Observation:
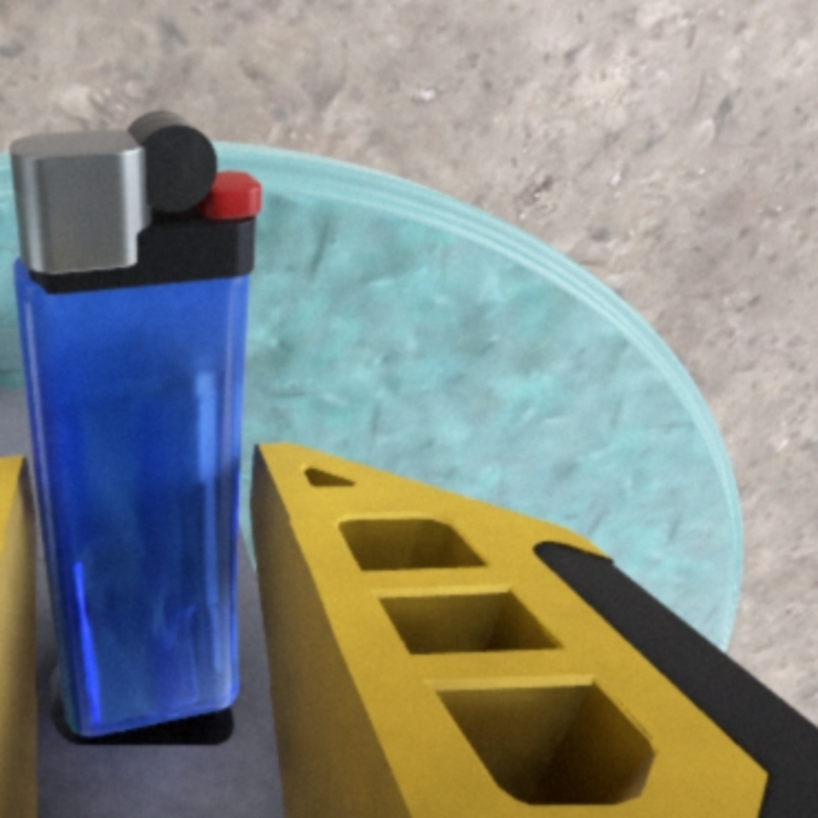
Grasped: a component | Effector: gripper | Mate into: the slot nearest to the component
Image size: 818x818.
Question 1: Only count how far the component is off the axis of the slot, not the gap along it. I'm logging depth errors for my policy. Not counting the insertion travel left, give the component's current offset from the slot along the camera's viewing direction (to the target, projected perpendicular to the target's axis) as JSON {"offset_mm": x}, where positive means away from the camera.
{"offset_mm": -1.8}
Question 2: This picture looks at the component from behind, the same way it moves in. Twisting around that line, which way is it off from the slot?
Counterclockwise.
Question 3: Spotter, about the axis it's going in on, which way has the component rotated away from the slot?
Counterclockwise
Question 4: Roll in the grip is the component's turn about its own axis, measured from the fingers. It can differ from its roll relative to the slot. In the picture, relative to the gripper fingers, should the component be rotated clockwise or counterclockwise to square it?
It should be rotated clockwise.
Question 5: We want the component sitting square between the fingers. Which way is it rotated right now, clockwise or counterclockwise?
Right now it's rotated counterclockwise, by 8°.
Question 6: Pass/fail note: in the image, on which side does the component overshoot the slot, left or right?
Right
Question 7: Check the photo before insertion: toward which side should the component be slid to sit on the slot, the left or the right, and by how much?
The left, 0.6 mm
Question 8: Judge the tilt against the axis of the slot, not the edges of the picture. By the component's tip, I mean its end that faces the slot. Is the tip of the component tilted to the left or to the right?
The tip is tilted to the right.
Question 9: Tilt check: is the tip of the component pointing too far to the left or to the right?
right
